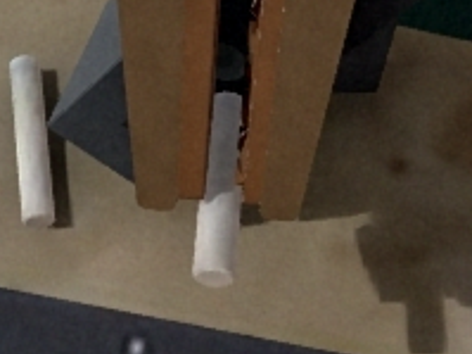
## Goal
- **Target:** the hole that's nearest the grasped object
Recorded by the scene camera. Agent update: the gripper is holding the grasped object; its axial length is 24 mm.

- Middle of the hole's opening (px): [222, 62]
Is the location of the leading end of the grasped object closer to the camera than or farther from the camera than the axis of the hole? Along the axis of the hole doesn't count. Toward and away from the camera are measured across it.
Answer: Farther
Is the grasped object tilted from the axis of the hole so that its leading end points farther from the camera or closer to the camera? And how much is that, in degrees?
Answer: Closer, 7°
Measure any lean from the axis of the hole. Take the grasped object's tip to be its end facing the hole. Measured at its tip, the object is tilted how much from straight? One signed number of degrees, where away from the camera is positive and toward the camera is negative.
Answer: -7°
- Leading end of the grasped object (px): [227, 102]
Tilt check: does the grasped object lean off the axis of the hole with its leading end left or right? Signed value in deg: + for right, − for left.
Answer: -11
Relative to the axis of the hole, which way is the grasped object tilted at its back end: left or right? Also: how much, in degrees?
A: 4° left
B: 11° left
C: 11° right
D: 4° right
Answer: C
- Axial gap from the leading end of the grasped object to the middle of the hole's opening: 3 mm
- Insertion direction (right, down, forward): [0.17, -0.77, 0.62]
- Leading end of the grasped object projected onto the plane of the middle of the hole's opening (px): [233, 84]
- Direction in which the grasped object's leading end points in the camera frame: [0.02, -0.88, 0.48]
